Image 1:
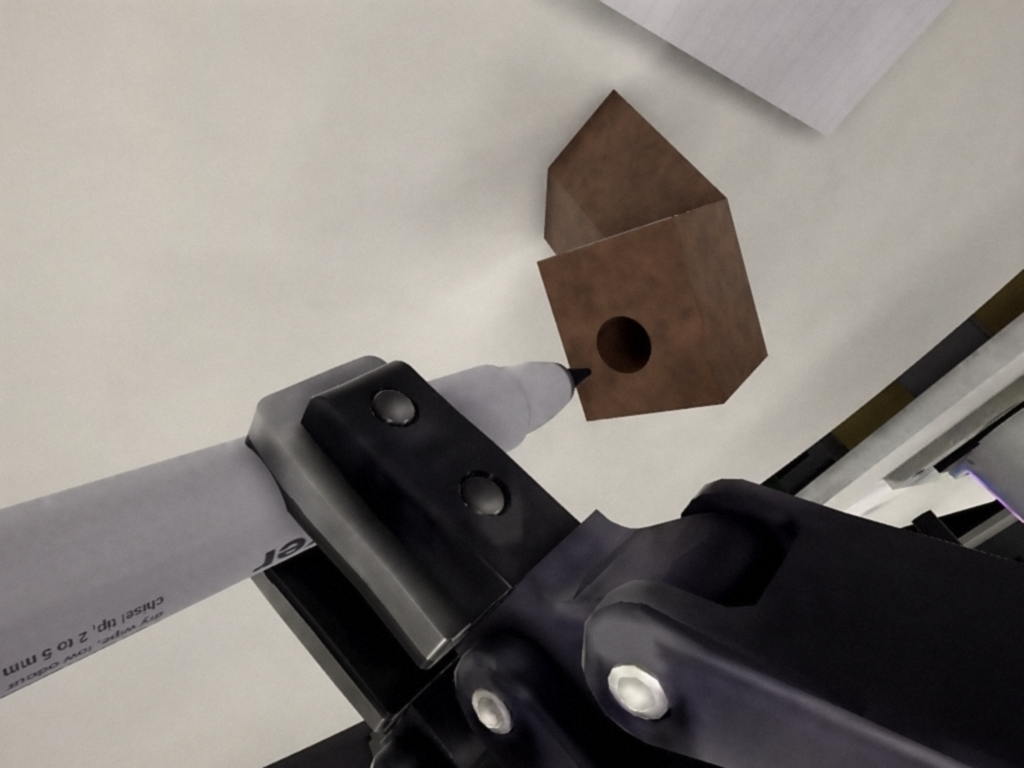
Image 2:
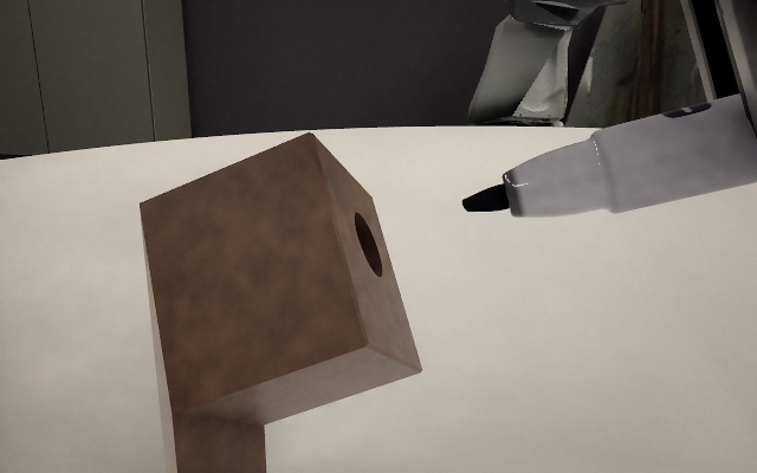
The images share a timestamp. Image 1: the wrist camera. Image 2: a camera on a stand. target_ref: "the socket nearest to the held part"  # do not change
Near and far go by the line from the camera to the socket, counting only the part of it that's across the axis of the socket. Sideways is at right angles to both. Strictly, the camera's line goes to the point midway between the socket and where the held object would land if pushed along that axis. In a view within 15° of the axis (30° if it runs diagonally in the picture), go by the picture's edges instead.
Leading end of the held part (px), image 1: [583, 373]
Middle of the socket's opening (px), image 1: [623, 345]
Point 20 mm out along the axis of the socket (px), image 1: [581, 371]
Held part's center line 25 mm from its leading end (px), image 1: [503, 404]
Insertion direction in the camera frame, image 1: [0.56, -0.32, 0.76]
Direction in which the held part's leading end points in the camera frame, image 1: [0.66, -0.24, 0.72]
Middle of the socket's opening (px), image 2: [368, 244]
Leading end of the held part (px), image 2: [463, 206]
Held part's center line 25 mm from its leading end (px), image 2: [592, 175]
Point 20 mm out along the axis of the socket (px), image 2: [462, 209]
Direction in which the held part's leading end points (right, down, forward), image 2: [-0.96, 0.23, 0.15]
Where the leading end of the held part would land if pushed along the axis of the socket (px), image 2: [367, 242]
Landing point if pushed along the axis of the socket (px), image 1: [624, 346]

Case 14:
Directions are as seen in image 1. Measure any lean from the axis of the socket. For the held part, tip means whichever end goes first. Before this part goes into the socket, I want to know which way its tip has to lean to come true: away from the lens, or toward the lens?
Away from the lens

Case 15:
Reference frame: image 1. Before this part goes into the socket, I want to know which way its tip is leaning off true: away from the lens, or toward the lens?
Toward the lens

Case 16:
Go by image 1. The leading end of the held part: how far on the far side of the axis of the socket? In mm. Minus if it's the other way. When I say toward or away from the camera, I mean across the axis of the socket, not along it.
0

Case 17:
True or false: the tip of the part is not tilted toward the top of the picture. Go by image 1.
True

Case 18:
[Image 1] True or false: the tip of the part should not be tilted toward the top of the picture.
False

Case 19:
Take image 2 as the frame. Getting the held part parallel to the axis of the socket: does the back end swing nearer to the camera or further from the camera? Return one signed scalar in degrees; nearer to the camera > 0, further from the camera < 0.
+3
